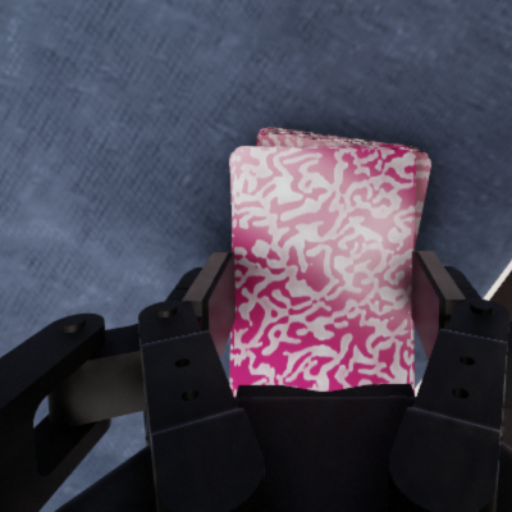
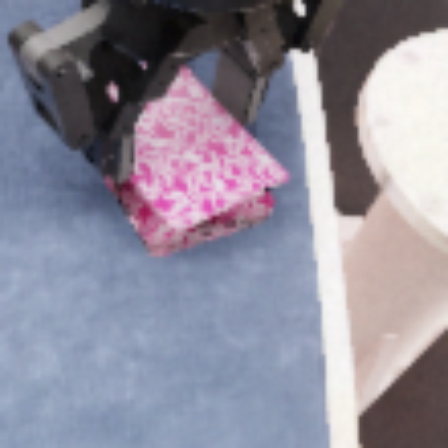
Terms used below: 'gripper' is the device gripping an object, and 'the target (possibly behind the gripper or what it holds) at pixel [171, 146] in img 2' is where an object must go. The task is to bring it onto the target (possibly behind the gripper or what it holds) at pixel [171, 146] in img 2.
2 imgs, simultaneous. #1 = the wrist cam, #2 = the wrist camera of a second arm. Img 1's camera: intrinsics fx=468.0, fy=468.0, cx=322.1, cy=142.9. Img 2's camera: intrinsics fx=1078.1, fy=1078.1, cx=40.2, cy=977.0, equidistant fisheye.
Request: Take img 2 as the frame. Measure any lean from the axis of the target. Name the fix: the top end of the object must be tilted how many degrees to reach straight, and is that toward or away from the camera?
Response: 5 degrees toward the camera

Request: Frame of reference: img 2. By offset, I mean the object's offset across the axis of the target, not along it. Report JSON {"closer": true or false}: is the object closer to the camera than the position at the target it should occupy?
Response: {"closer": true}

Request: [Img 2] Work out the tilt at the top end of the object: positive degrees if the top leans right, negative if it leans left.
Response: -6°

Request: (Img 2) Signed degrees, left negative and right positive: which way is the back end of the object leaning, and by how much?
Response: -6°

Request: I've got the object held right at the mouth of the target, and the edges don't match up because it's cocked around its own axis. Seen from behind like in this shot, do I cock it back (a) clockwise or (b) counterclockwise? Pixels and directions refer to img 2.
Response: a
